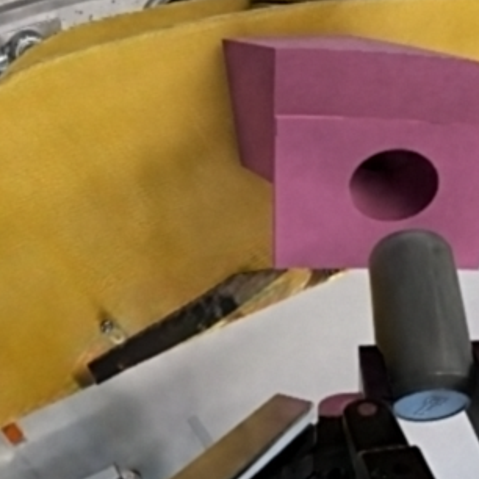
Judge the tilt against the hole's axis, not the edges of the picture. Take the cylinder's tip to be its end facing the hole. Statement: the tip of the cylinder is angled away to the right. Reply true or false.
true

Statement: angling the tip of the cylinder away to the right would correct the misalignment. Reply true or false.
false

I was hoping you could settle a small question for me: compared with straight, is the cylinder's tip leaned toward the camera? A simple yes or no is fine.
Yes

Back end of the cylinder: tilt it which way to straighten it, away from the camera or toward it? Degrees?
Toward the camera, 6°

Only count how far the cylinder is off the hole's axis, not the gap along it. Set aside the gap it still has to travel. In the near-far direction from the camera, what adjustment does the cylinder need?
Move it nearer the camera.

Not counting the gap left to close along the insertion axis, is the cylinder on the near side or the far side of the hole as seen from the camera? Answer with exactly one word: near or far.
far
